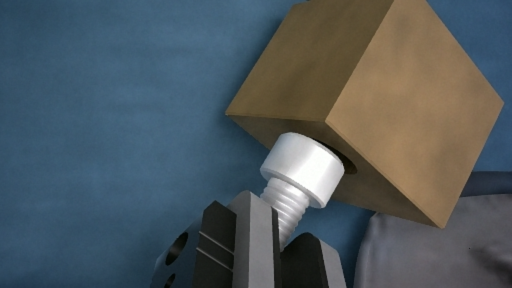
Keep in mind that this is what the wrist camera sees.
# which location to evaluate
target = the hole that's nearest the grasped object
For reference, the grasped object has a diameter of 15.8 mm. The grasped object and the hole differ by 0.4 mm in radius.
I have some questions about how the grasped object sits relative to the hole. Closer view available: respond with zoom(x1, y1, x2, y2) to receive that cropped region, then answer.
zoom(240, 70, 410, 240)
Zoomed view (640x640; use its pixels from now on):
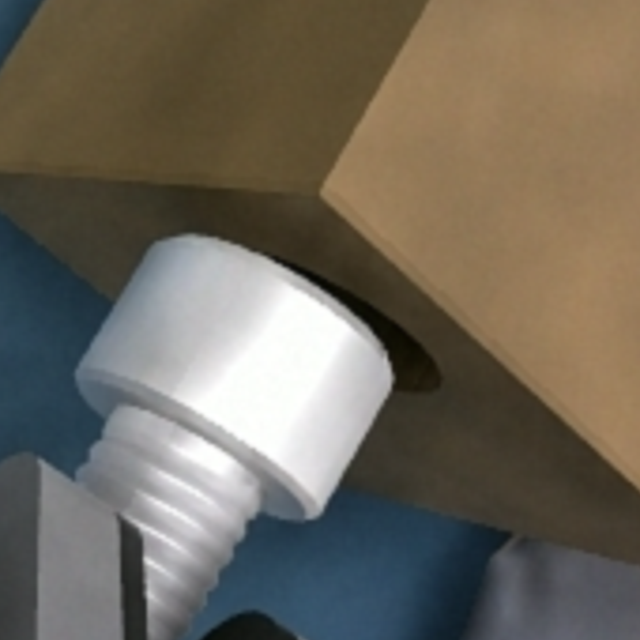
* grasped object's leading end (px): x=277, y=303
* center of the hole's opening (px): x=319, y=321
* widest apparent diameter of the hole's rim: 273 px
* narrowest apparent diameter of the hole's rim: 76 px
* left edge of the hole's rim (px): x=201, y=254
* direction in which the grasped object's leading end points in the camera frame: [0.51, -0.83, 0.23]
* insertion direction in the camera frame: [0.50, -0.83, 0.23]
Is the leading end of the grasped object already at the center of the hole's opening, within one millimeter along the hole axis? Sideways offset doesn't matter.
no
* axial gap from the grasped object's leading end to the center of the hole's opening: 0.29 cm
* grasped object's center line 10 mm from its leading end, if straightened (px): x=192, y=452
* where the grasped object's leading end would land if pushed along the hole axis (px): x=301, y=261
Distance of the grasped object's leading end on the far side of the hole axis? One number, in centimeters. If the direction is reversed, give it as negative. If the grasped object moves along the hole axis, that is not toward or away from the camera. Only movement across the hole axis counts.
-0.89
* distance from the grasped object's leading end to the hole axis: 0.93 cm
